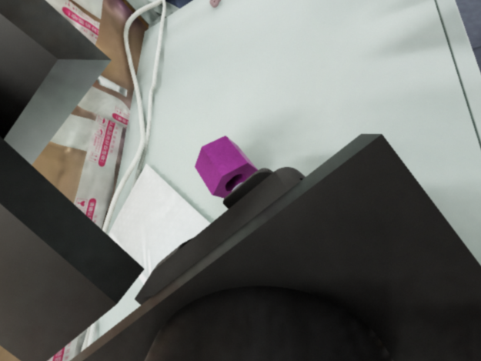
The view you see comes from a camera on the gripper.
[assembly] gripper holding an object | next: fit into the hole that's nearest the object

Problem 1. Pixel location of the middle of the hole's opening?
(236, 182)
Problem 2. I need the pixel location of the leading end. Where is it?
(238, 186)
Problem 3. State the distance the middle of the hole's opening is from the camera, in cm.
15.1 cm
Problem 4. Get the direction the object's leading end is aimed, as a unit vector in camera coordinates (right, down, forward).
[-0.55, -0.76, 0.36]
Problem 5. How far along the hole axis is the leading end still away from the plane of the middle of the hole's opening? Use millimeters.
3.7 mm
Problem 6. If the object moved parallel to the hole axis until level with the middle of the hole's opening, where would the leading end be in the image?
(235, 182)
